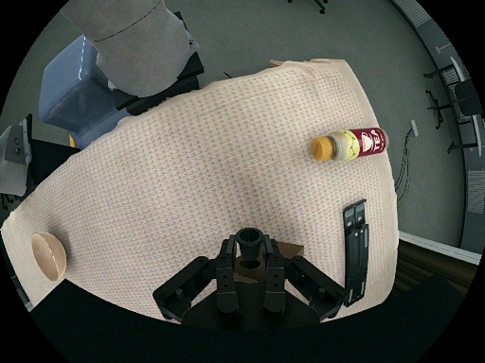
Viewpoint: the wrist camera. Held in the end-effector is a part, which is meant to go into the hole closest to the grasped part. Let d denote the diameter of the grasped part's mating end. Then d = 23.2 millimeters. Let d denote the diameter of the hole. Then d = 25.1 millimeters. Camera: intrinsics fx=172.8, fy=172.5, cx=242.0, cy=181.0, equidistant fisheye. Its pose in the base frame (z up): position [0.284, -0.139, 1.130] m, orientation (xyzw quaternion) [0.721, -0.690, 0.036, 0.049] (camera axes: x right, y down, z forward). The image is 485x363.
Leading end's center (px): (249, 255)
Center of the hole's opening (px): (249, 263)
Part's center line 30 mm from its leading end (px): (249, 235)
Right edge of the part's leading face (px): (258, 255)
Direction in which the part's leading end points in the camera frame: [0.04, 0.93, 0.36]
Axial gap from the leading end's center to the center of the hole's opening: 0.0142 m
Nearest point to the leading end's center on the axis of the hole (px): (249, 253)
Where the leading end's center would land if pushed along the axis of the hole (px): (249, 265)
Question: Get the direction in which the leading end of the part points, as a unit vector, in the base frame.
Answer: [-0.94, -0.12, -0.33]
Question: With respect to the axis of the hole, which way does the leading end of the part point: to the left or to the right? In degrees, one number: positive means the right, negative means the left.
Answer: 1
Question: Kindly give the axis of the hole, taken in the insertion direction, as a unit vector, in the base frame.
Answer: [-1.00, -0.06, 0.00]
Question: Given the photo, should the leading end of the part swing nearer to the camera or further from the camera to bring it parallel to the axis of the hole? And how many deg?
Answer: Nearer, 20 degrees
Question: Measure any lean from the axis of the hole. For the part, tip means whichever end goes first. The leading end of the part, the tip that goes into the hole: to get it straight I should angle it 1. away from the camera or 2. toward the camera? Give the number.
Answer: 2
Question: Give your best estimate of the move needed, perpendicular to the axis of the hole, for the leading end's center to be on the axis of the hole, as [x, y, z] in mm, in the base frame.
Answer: [0.0, -0.7, -5.8]
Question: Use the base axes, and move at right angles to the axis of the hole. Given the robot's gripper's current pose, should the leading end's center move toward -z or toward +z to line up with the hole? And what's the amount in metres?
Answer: Hard to tell from this view: probably between 0.0080 m -z and 0.0030 m +z. I'd look again from closer, or from another side.
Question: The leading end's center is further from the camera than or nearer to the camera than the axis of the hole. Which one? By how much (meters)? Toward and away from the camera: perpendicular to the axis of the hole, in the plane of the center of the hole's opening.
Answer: Hard to tell from this view: somewhere between 0.0090 m nearer and 0.0030 m further. A closer look or another angle would help.
